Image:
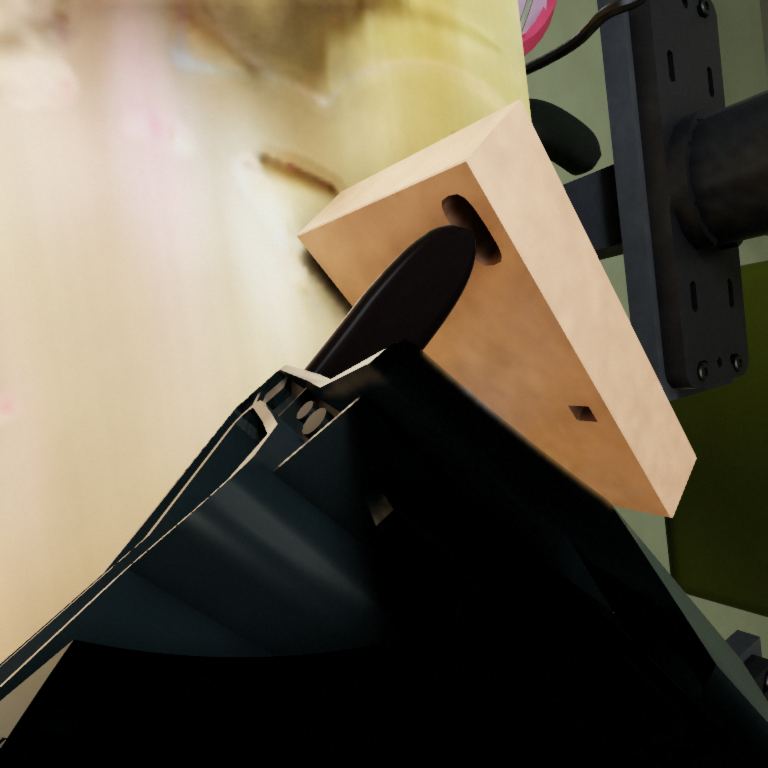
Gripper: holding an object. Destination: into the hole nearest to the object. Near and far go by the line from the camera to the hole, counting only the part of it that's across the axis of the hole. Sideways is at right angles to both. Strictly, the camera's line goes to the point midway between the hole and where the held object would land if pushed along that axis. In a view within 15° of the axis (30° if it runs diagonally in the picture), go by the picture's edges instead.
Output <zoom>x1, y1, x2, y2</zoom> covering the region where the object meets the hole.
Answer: <zoom>280, 140, 630, 490</zoom>
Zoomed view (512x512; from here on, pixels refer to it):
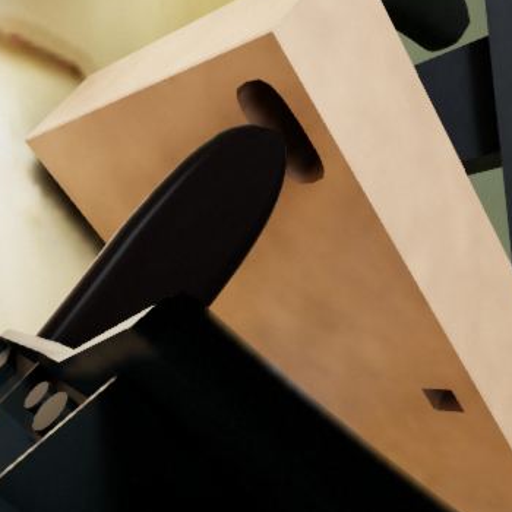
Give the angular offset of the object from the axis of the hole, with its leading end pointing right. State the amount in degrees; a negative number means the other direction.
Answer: 1
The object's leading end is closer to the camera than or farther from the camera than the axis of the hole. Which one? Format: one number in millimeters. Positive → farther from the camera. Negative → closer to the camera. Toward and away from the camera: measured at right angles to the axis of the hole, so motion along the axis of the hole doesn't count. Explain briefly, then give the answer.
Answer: Leading end at [271, 137], hole at [280, 134]
Gap along the axis ≈ 6.5 mm
Pushed straight in, it lands at [294, 109]
Its miss has a component of 27.9 px closer to the camera
Scale that way ≈ 5.08 px/mm
Offset = 27.9 / 5.08 = 5.5 mm
So: -5.5
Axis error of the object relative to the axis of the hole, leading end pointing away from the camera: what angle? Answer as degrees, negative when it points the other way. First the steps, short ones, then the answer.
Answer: If it were straight, the object would be seen about 48° from end-on
It's seen about 57° from end-on
Its rear end leans 57 - 48 = 9° farther from the camera, so its leading end points closer to the camera
So: -9
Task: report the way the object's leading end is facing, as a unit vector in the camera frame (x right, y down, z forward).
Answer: [0.61, -0.75, 0.26]
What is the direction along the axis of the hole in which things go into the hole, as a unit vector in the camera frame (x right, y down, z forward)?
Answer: [0.56, -0.72, 0.41]
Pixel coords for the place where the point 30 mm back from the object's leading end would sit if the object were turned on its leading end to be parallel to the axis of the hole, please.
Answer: [148, 289]
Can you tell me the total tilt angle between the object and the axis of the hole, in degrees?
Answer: 9 degrees
